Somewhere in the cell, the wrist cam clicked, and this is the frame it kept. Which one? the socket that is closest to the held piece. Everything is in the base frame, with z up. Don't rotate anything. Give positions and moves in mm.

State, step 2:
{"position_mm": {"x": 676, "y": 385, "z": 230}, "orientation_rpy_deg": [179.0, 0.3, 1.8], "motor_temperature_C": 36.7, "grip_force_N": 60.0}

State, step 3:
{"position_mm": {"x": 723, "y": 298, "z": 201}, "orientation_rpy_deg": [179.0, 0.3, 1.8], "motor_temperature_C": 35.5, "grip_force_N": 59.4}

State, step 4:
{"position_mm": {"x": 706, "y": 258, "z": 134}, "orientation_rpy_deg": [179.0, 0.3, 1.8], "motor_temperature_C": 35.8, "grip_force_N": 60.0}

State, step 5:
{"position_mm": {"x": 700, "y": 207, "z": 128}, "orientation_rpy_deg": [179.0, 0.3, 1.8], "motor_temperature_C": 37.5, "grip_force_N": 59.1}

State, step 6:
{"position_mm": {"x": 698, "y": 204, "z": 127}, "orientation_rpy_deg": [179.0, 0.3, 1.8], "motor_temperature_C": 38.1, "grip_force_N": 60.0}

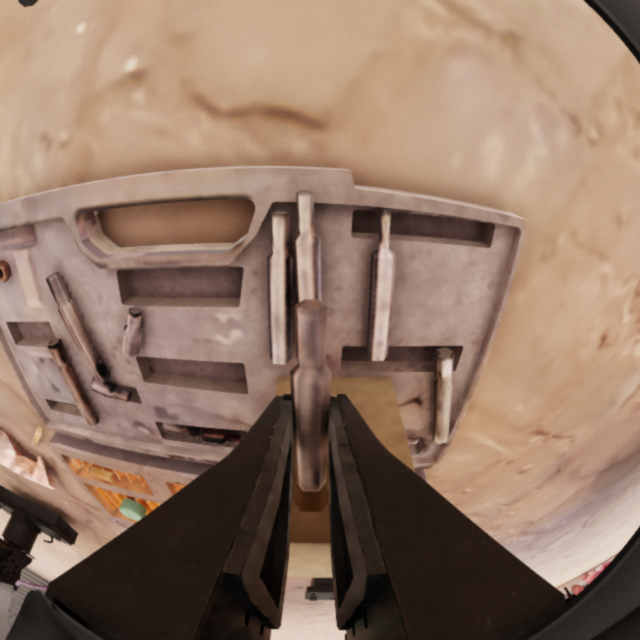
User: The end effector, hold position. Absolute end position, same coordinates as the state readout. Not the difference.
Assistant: {"x": 698, "y": 204, "z": 127}
